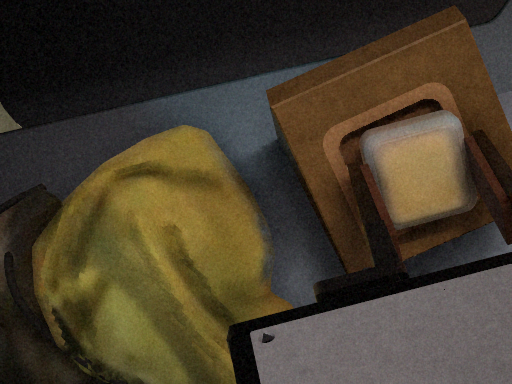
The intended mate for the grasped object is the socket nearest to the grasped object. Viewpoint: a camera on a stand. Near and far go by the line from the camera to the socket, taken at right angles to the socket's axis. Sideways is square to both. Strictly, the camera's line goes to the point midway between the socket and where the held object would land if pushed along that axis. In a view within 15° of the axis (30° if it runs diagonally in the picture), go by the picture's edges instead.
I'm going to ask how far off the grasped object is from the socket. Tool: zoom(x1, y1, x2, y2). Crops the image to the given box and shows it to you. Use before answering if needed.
zoom(232, 30, 512, 310)
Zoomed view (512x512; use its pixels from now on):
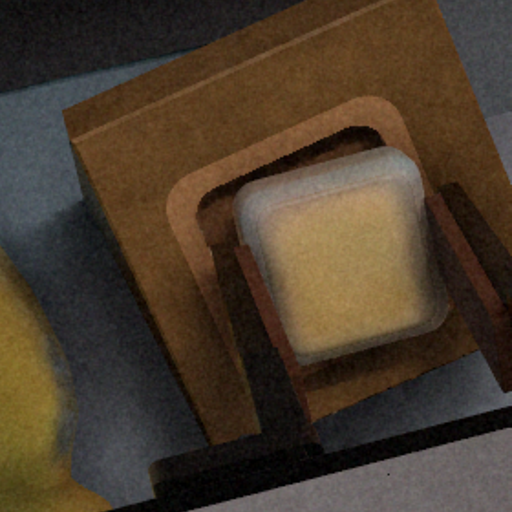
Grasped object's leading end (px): (335, 251)
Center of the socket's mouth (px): (318, 245)
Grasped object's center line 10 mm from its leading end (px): (344, 262)
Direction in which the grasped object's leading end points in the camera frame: [-0.05, -0.21, 0.98]
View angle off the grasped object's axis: 14°
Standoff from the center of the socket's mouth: 4 mm
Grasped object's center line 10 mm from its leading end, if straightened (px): (345, 270)
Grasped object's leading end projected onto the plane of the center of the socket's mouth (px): (332, 244)
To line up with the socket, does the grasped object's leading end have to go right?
No
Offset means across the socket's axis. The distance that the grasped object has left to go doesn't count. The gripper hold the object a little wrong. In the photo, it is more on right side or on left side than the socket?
Right side
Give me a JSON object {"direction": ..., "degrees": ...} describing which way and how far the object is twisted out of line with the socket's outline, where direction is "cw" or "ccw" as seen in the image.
{"direction": "cw", "degrees": 11}
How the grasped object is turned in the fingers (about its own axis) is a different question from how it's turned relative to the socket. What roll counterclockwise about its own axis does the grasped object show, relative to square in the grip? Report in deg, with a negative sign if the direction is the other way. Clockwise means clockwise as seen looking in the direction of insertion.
0
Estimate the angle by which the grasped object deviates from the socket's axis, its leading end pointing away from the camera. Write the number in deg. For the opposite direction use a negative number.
+9
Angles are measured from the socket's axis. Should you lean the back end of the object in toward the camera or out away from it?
away
